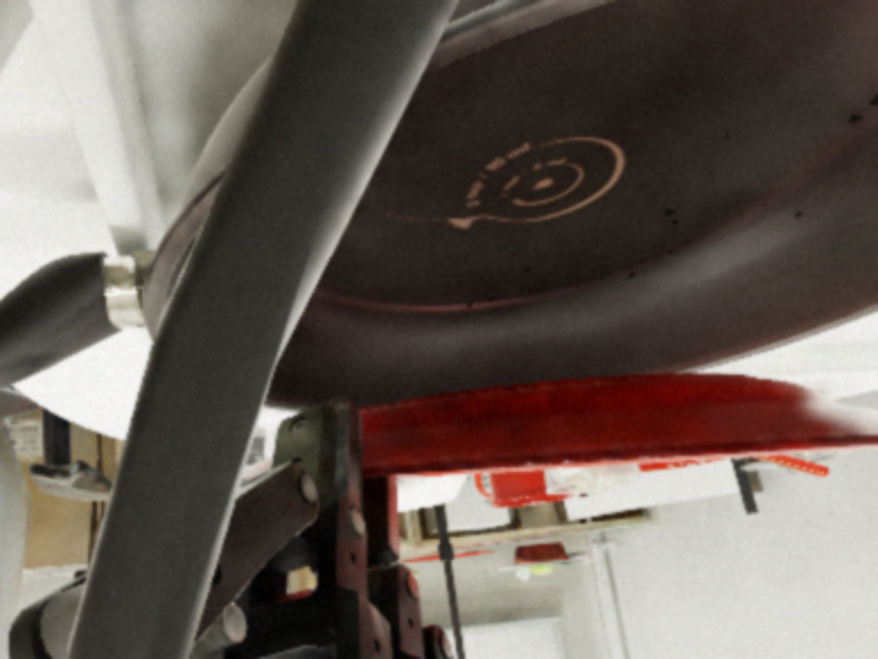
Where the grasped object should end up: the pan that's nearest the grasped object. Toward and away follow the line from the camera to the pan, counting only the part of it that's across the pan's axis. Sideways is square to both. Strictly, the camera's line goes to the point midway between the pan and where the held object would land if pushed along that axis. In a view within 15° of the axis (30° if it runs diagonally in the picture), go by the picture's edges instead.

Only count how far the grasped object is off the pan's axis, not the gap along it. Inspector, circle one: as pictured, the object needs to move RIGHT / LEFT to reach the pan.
Right
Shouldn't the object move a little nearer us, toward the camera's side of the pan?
Yes
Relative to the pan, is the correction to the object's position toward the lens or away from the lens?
Toward the lens
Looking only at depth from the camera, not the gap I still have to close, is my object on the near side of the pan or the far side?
It's on the far side.
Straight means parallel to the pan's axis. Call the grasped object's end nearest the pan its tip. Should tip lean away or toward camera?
away
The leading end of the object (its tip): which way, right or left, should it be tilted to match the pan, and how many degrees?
Left, 5°
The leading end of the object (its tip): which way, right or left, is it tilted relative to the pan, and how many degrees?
Right, 5°
